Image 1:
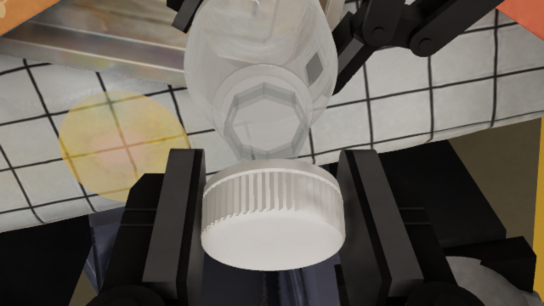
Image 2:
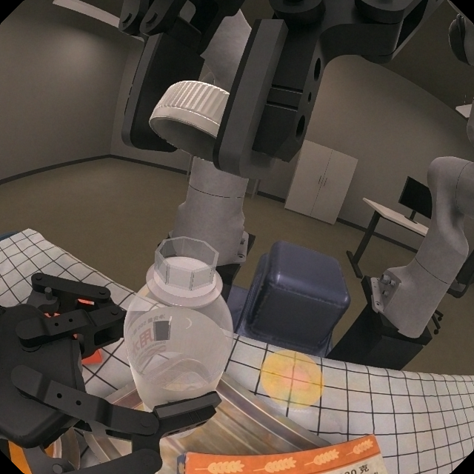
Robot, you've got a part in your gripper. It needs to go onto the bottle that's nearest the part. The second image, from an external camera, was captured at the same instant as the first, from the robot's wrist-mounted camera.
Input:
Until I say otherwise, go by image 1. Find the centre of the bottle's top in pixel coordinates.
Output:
[266, 132]

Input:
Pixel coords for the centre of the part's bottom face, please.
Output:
[271, 194]

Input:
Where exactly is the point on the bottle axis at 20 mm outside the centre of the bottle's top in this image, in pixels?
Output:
[268, 171]

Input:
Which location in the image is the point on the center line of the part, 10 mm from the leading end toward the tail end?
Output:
[272, 237]

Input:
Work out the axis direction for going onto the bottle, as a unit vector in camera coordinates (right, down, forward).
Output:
[-0.03, -0.51, 0.86]

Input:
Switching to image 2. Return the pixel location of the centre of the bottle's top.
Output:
[187, 252]

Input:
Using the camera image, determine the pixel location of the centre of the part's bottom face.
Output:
[193, 143]

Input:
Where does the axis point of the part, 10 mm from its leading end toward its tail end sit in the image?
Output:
[209, 115]

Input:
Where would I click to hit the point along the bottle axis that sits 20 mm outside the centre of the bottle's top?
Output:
[195, 201]

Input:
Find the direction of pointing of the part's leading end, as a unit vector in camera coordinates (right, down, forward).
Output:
[-0.41, 0.91, 0.02]

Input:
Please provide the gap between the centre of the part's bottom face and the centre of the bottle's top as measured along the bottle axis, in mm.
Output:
39.1

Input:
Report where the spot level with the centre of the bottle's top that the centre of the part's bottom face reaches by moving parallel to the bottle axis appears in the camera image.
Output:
[176, 258]

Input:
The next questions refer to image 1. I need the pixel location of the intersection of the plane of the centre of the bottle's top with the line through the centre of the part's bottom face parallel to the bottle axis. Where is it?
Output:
[267, 112]

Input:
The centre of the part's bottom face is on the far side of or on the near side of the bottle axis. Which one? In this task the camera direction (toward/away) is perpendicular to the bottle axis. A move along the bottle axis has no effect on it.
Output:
Near side

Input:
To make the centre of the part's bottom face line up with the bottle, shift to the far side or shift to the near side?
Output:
Far side

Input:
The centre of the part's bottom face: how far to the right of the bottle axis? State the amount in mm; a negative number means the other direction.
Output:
0.4

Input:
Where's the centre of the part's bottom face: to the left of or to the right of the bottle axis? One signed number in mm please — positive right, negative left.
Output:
0.4

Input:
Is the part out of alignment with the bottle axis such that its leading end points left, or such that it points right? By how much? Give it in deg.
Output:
1 degree right

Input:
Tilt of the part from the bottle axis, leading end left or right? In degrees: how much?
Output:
1 degree right

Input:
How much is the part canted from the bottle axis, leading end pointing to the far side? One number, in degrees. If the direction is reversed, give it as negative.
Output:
-26

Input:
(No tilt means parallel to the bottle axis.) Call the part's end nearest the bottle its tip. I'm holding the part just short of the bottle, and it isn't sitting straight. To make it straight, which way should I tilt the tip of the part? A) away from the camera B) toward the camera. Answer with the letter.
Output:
A
